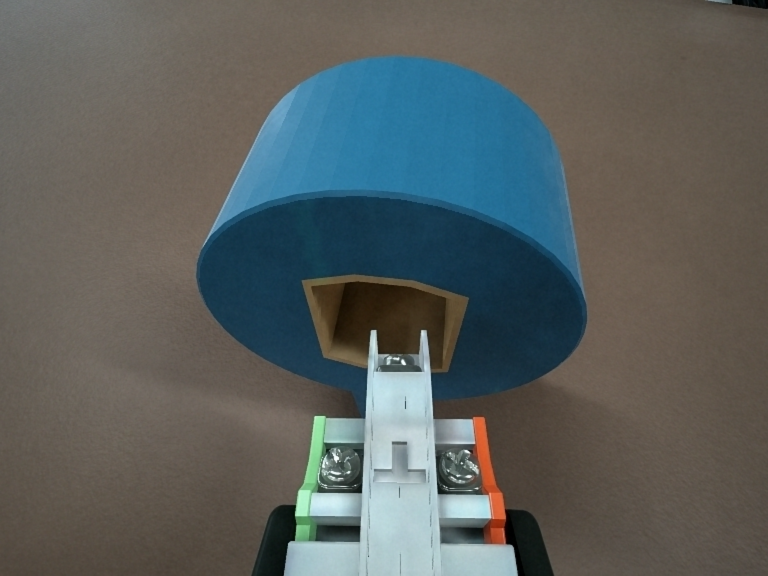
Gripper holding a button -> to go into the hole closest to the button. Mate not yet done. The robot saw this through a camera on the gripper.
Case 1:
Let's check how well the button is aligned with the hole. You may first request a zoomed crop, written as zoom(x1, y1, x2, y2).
zoom(190, 106, 660, 576)
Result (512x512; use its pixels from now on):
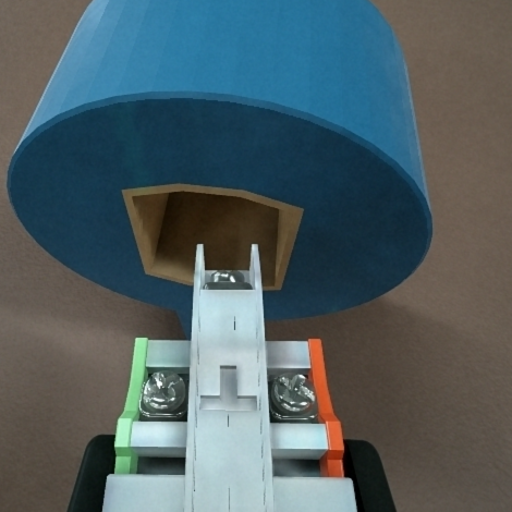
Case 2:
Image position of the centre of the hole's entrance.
[211, 246]
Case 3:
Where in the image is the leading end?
[227, 286]
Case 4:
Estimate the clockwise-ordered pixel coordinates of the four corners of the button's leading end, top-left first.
[197, 240], [257, 240], [249, 321], [204, 321]
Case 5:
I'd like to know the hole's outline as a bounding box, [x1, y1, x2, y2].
[132, 191, 292, 287]
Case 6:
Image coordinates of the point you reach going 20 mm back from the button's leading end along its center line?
[227, 391]
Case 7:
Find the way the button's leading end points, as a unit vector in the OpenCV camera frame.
[0.02, -0.78, 0.63]
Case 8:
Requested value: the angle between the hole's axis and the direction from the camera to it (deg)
62
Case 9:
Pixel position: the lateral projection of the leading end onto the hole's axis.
[203, 299]
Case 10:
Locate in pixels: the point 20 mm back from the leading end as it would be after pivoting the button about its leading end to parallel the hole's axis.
[214, 392]
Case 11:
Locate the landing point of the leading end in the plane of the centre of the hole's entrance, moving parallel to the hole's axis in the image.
[233, 231]
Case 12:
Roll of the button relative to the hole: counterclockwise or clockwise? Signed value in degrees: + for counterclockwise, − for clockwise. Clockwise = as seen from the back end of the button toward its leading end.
1
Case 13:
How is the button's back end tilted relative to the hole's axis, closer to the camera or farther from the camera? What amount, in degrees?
4 degrees closer
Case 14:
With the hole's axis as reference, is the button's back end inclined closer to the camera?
yes
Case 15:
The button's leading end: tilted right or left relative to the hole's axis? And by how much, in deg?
6 degrees left
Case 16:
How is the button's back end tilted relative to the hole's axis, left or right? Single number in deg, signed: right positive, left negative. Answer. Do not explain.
6
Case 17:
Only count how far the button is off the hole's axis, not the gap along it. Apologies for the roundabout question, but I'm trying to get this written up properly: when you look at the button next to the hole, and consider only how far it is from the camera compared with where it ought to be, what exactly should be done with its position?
Move it farther from the camera
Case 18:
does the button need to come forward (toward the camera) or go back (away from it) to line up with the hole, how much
back, 8 mm
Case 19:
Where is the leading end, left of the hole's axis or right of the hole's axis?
right
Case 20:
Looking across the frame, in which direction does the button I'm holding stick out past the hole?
To the right.
